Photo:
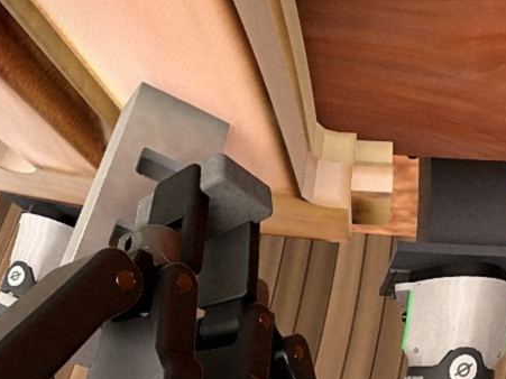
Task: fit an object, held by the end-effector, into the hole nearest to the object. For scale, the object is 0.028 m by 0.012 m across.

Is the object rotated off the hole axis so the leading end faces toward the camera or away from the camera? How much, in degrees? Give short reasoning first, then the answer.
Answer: Leading end at (162, 230)
30 mm back along its center line: (222, 198)
If it were straight, that would be at (197, 216)
The difference has a component of 34.1 px away from the camera
At about 2.67 px/mm, that's 34.1 / 2.67 = 12.8 mm
Its rear end leans asin(12.8 / 30) = 25° that way, so its leading end points toward the camera
Answer: Toward, 25°
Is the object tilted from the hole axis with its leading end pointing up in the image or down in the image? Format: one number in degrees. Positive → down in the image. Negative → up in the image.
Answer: 5
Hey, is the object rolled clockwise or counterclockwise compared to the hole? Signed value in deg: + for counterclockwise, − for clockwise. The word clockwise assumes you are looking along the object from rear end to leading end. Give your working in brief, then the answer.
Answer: Across its leading end, its midline runs from (161, 243) to (163, 217)
Matched to the hole, that would run from (160, 243) to (164, 217)
So it's rolled about 2° counterclockwise
Answer: 2
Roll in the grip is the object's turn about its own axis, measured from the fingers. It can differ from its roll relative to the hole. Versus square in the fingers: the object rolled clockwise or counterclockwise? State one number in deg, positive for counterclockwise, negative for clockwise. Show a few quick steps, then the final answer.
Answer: Across its leading end, its midline runs from (161, 243) to (163, 217)
Square in the fingers, that would run from (160, 243) to (164, 217)
So it's rolled about 1° counterclockwise
Answer: 1
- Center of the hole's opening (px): (143, 244)
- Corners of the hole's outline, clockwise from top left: (117, 217), (177, 242), (168, 270), (107, 246)
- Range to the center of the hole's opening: 18.9 cm
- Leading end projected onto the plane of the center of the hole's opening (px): (140, 238)
